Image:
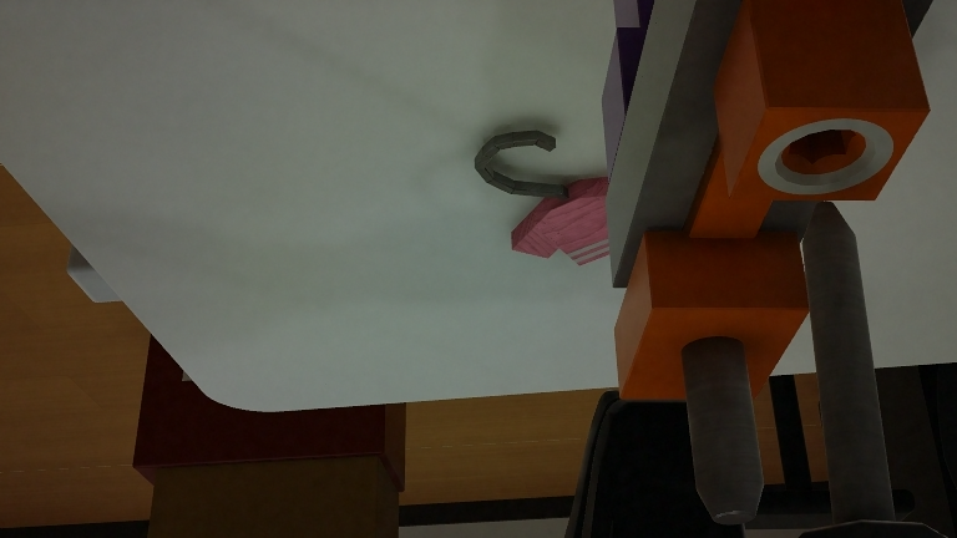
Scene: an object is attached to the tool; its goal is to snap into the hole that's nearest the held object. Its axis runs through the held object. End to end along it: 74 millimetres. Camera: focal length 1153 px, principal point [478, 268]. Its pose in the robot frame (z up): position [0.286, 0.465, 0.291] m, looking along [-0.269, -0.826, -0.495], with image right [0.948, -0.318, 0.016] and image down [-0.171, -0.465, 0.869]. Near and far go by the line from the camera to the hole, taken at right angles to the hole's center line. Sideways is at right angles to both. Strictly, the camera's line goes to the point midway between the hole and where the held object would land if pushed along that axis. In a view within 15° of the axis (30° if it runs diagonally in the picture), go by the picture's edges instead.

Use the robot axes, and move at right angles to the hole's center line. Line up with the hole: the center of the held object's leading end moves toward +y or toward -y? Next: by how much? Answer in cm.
+y, 0.54 cm
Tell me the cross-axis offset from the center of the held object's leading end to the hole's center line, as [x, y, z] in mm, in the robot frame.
[0.9, 5.4, 0.0]
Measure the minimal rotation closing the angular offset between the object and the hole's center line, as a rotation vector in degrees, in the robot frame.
[1, 3, 0]
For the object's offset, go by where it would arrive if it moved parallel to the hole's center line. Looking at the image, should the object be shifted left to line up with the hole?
No
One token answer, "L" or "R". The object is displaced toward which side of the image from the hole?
L
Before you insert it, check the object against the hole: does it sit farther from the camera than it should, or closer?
Farther
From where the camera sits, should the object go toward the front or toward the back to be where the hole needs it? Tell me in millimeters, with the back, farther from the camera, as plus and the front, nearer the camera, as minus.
-5.3 mm
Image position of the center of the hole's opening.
[824, 158]
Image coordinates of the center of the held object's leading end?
[824, 204]
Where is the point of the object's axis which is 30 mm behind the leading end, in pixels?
[854, 447]
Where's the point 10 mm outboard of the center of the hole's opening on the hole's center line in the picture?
[839, 233]
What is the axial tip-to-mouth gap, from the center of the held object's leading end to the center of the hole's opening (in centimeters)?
0.27 cm
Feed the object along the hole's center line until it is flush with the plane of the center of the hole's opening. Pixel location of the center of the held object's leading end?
[820, 184]
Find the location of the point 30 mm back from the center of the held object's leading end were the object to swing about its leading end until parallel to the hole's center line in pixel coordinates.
[871, 446]
